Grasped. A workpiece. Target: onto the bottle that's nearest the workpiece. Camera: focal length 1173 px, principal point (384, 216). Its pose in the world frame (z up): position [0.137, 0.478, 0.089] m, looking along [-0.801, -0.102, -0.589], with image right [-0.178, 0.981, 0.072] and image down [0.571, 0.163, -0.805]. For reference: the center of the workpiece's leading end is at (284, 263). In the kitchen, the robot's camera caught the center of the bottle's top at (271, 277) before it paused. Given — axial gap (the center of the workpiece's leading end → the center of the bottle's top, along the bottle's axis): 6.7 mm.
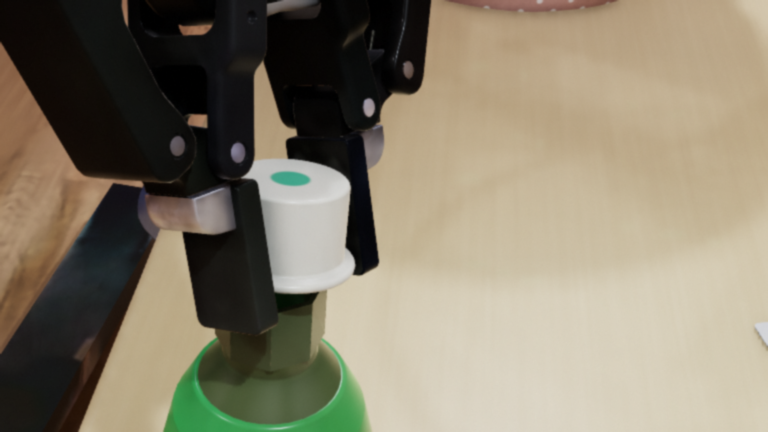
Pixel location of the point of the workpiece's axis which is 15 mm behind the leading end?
(288, 209)
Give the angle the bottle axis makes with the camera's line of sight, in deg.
51
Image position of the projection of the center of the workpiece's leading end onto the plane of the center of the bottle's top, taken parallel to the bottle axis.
(283, 283)
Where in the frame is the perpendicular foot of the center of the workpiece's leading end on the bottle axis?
(271, 257)
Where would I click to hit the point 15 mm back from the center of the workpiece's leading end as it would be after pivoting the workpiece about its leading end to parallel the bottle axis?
(285, 216)
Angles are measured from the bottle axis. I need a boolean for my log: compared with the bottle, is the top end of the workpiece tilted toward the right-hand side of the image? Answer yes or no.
yes
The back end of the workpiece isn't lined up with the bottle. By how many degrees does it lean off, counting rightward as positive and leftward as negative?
+3°
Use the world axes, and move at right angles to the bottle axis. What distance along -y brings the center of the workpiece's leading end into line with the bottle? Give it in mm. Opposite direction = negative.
3.8
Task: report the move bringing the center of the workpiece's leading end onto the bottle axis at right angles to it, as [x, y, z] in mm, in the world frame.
[-1.5, -3.8, 0.0]
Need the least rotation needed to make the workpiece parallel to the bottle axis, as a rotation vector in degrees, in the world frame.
[-1, 14, 0]
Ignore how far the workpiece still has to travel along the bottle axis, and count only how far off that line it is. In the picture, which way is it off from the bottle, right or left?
right
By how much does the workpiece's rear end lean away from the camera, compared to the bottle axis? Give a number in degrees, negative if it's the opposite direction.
14
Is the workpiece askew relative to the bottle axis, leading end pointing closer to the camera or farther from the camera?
closer
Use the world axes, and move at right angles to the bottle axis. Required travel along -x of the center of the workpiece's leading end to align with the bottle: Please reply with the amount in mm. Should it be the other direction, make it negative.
1.5
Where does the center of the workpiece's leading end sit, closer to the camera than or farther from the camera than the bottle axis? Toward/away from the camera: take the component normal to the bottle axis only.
closer
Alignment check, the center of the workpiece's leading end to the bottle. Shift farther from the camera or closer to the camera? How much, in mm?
2.3 mm farther
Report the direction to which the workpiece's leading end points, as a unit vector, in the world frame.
[0.24, 0.01, -0.97]
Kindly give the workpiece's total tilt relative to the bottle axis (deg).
14
